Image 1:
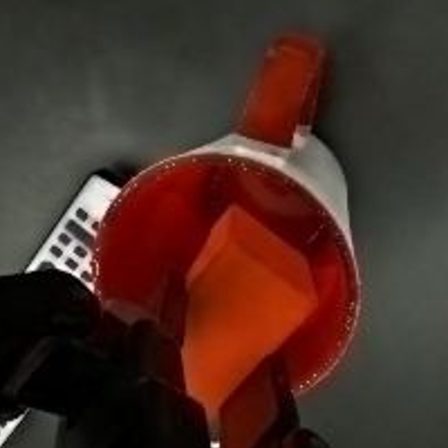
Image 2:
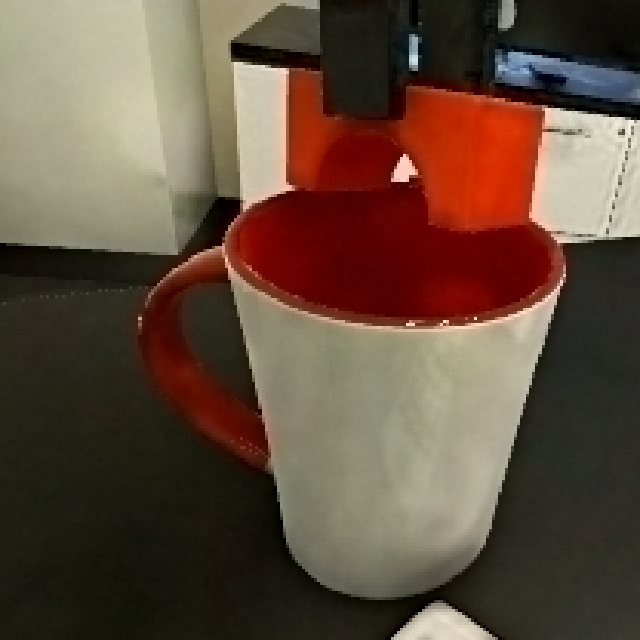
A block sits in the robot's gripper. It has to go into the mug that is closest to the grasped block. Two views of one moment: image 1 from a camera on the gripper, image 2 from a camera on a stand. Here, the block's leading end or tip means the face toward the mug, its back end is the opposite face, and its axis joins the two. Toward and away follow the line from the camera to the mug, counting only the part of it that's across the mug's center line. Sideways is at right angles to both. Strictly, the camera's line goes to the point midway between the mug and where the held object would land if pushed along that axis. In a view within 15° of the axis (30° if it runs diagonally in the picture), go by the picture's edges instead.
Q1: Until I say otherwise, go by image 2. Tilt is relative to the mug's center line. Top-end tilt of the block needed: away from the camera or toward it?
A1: The top end needs tilting 12° toward the camera.
